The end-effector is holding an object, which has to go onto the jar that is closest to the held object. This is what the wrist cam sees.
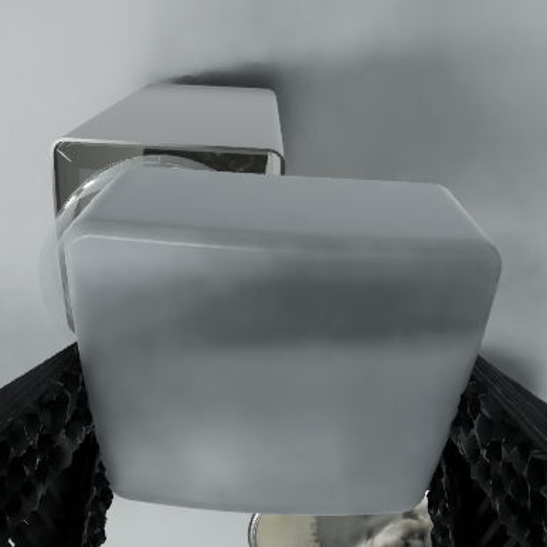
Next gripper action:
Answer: Shift the object 27 mm left and 9 mm to the far side. Then slide it straight on.

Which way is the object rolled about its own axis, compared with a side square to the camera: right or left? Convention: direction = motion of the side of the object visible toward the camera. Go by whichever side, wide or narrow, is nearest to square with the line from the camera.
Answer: Right
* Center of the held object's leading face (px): (275, 322)
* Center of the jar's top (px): (147, 296)
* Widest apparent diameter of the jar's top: 233 px
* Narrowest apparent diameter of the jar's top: 192 px
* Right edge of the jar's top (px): (263, 318)
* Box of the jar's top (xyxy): [38, 187, 263, 383]
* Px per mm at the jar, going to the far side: 3.8
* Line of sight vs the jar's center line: 34°
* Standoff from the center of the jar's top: 14 mm
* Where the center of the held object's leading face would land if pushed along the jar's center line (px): (274, 285)
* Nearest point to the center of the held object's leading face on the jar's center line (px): (133, 332)
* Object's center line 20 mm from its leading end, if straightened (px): (278, 392)
